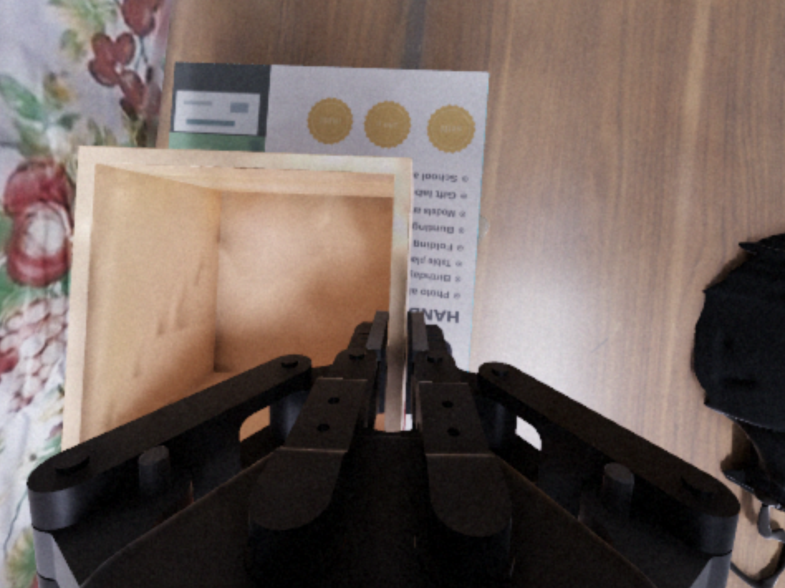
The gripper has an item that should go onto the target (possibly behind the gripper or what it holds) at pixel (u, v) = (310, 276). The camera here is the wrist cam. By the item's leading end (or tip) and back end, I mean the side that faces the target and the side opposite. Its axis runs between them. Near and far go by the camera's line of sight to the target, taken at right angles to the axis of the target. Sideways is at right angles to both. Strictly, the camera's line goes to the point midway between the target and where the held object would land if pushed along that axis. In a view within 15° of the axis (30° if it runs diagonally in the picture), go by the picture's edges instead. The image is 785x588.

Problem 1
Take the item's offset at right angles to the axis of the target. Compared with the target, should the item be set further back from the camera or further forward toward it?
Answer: Further back

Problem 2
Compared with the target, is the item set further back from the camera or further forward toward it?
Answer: Further forward

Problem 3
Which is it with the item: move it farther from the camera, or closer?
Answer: Move it farther from the camera, 10 mm.

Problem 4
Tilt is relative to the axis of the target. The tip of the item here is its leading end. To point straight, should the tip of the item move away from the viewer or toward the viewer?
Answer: toward

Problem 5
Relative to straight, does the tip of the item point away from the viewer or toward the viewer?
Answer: away

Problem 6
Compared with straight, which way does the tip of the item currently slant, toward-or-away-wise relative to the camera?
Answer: Away from the camera

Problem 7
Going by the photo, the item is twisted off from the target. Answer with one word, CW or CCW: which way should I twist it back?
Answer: CW

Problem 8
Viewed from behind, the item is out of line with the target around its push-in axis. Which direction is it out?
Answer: Counterclockwise

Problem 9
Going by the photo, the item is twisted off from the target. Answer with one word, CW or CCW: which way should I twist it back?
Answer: CW

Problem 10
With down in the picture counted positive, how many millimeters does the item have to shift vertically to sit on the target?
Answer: -8 mm

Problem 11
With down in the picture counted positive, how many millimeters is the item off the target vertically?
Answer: 8 mm

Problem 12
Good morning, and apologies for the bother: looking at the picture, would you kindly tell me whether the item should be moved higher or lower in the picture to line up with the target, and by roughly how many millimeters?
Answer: Higher, by 8 mm
